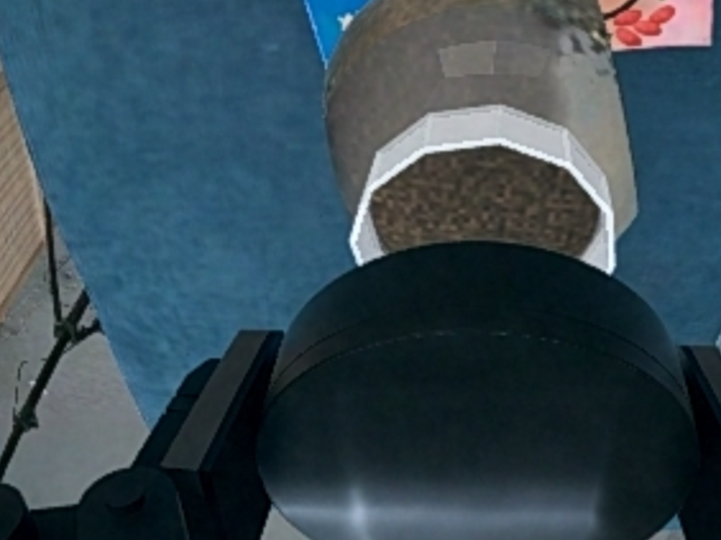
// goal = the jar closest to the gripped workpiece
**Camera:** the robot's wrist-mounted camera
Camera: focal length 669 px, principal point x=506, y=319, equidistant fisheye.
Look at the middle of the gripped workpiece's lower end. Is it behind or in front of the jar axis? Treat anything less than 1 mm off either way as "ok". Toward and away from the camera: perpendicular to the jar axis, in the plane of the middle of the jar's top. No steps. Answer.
In front
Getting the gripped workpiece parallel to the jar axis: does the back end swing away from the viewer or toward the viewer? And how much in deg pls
Away, 3.9°
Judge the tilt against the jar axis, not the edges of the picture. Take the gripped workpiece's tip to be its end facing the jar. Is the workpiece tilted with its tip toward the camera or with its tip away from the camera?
It's tilted 3.9° with its tip away from the camera.
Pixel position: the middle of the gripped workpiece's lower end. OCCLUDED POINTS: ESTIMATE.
x=478, y=405
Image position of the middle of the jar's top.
x=483, y=254
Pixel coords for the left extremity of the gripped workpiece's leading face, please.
x=281, y=398
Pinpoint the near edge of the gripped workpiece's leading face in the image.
x=482, y=238
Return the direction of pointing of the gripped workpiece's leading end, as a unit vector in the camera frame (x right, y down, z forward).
[-0.02, -0.67, 0.74]
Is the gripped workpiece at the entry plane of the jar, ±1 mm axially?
No
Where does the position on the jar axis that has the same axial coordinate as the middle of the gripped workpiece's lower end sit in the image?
x=478, y=432
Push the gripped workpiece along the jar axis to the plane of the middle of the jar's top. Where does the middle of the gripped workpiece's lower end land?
x=483, y=225
